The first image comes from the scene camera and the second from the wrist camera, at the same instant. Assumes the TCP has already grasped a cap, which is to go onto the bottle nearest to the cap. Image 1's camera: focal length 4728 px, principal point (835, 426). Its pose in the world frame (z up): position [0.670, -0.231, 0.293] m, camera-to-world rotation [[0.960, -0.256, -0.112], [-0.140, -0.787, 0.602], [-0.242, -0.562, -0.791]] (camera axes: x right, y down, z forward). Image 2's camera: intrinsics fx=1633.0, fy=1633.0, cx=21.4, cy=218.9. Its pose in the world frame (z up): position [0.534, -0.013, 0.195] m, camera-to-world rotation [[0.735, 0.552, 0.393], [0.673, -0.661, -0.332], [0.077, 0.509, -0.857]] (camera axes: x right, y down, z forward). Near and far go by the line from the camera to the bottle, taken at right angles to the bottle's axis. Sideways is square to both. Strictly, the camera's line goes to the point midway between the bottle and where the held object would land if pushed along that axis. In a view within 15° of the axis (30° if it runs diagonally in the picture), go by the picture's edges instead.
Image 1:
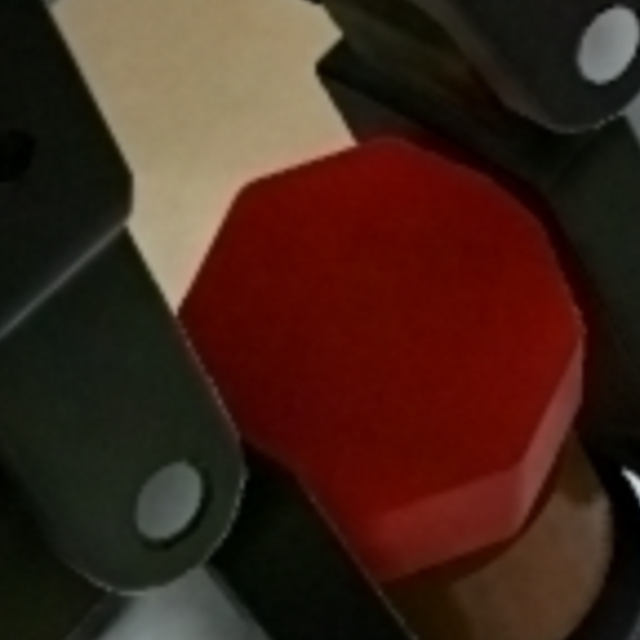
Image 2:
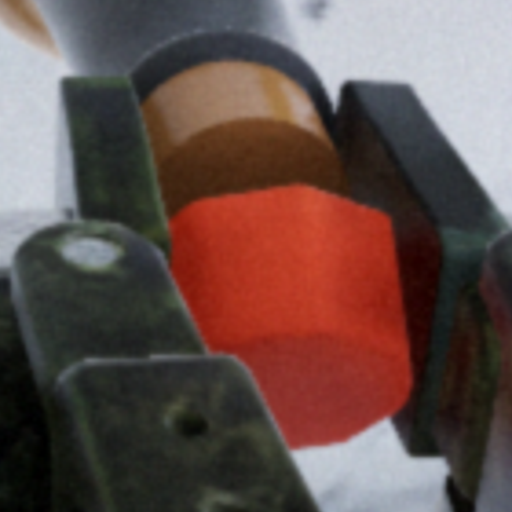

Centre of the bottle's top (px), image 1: (412, 464)
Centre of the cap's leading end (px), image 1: (376, 393)
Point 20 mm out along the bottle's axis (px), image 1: (307, 277)
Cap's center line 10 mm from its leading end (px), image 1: (374, 341)
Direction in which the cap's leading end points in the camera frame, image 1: [-0.09, 0.30, 0.95]
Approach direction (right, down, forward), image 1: [0.24, 0.56, 0.79]
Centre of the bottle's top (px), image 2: (245, 210)
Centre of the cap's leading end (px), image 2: (263, 260)
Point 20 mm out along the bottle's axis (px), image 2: (291, 329)
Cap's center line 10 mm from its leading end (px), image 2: (276, 356)
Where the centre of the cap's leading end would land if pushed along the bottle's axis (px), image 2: (245, 215)
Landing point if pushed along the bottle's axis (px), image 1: (417, 467)
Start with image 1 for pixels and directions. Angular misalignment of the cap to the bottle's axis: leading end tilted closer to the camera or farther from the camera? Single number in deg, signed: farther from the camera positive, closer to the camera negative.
+25
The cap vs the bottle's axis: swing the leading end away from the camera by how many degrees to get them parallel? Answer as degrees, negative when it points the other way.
-25
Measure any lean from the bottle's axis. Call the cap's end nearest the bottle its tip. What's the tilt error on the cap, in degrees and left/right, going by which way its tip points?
8° left
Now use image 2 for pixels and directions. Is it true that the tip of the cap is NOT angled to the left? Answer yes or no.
yes
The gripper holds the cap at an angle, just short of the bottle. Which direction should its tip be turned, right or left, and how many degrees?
Left, 11 degrees
